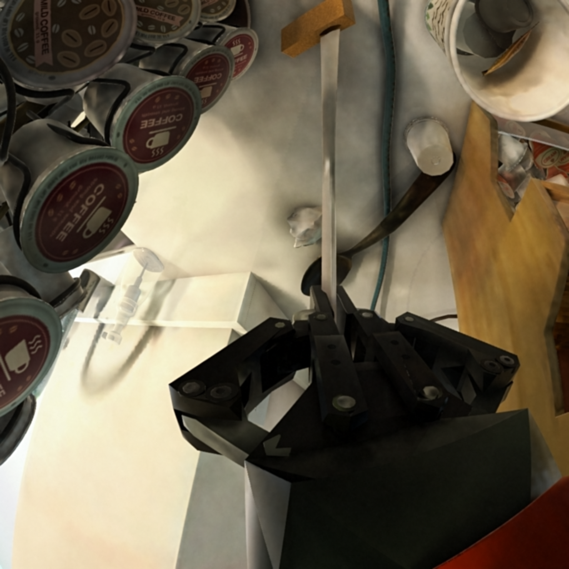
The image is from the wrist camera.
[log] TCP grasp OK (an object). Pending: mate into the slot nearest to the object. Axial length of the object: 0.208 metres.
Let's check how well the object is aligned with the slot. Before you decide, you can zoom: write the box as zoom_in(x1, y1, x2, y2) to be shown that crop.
zoom_in(260, 0, 360, 100)
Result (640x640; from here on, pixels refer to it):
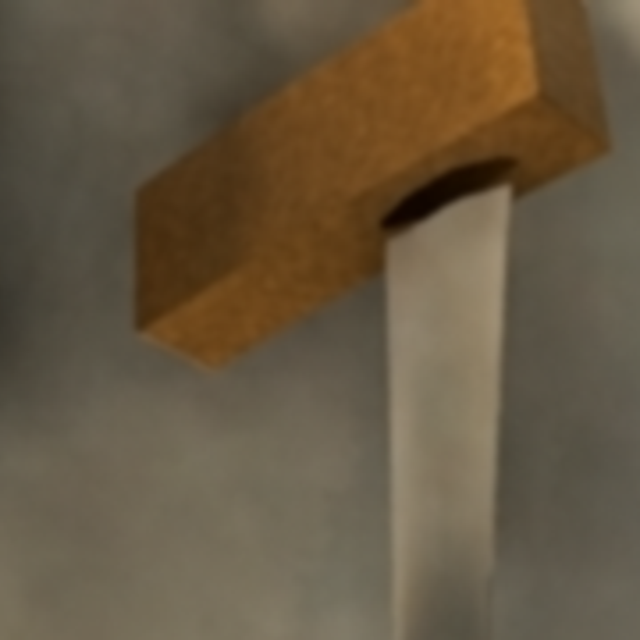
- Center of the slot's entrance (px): (444, 191)
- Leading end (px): (445, 210)
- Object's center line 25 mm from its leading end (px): (458, 383)
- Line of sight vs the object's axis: 46 degrees
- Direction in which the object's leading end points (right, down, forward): [0.01, -1.00, -0.09]
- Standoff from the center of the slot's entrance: 1.4 mm
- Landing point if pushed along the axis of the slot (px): (444, 201)
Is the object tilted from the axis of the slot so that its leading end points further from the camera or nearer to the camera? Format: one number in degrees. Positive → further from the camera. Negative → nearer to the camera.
0
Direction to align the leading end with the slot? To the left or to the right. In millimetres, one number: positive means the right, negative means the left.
0.1
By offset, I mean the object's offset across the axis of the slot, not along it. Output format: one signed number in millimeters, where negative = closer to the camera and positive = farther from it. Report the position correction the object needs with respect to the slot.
-1.6
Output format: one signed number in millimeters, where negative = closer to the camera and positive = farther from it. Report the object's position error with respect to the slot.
1.6
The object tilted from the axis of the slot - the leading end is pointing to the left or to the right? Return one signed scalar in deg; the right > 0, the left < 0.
1
